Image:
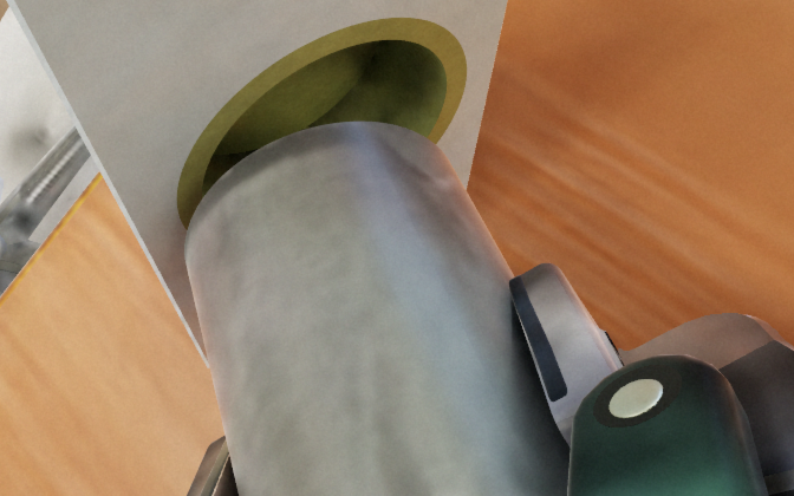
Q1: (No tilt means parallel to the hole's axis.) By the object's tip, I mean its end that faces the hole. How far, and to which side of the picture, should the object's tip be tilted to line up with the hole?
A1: 8° to the left

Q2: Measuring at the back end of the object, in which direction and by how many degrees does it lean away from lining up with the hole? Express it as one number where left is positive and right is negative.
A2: +8°

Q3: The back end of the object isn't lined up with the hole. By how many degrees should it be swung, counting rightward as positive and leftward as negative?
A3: +8°

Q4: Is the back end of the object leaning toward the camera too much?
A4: Yes

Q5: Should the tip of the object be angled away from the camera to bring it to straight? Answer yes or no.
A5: no

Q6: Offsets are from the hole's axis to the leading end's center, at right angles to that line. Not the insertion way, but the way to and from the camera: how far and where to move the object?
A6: 1 mm closer to the camera

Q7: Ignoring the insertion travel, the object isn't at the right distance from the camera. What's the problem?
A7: It's too far from the camera.

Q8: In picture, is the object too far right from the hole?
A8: No

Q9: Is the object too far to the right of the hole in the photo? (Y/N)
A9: N
